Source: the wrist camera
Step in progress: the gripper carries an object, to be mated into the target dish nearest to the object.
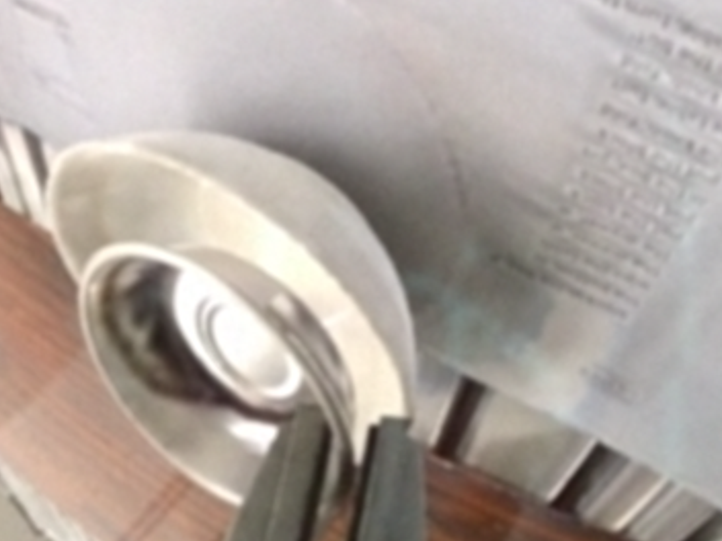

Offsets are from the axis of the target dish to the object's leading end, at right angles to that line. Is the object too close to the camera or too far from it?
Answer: Too close

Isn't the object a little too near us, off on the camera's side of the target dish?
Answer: Yes

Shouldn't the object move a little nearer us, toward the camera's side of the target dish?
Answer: No

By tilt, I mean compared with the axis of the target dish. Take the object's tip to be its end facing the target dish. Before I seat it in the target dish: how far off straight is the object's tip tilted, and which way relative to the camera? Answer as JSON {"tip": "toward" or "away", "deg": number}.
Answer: {"tip": "away", "deg": 8}

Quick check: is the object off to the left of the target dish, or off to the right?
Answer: It's off to the right.

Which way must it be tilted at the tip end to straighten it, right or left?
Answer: left
